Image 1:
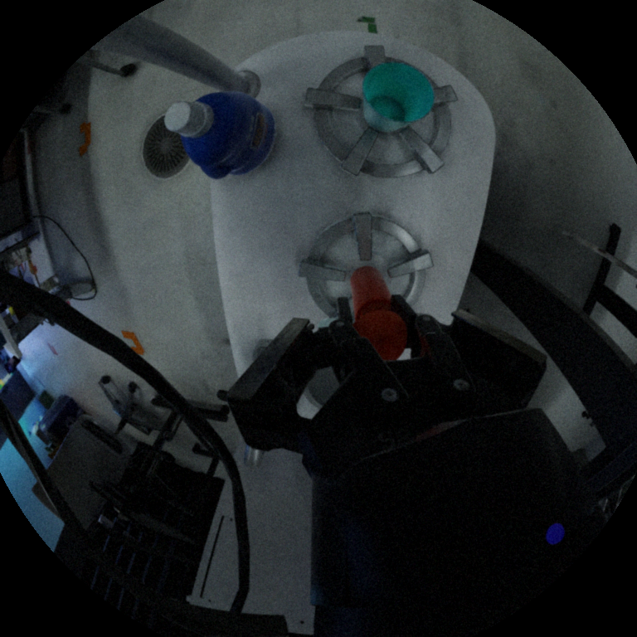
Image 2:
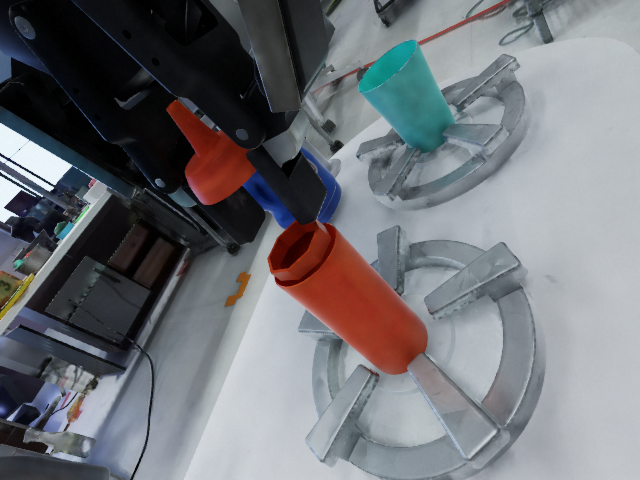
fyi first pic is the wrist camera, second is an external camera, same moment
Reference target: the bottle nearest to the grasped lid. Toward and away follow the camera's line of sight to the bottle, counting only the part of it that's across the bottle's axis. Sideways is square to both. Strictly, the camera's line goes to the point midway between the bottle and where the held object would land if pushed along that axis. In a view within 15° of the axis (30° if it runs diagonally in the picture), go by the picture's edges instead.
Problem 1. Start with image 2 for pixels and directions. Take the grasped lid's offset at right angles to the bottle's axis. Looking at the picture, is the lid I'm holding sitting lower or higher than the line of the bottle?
higher

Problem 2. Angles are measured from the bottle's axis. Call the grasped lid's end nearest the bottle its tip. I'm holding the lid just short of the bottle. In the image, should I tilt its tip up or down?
Up

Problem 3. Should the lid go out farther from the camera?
No

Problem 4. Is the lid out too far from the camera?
Yes

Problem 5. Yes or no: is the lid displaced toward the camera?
No

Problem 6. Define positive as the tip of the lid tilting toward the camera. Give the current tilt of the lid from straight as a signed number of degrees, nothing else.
-4
